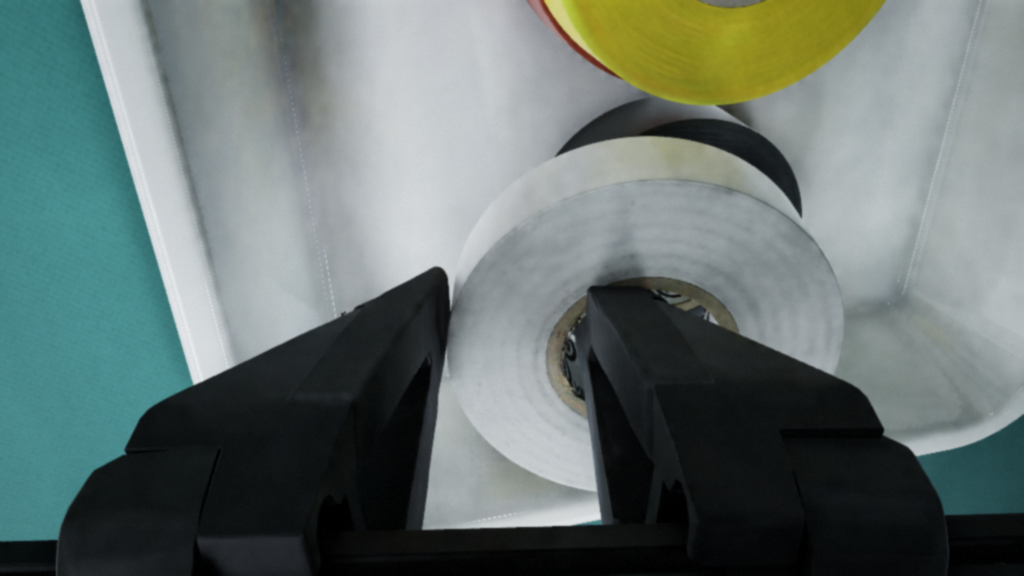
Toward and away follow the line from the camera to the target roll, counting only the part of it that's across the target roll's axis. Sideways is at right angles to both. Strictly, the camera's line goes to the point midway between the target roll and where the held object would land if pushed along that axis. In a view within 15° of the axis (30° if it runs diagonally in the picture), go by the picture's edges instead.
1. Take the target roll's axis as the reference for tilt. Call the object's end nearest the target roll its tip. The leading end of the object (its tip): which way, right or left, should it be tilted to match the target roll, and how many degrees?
Left, 12°

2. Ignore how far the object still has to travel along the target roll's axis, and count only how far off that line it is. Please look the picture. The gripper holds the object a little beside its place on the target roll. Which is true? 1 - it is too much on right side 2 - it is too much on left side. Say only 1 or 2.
2

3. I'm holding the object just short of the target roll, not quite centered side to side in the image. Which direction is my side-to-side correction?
Rightward.

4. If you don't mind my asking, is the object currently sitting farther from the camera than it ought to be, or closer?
closer
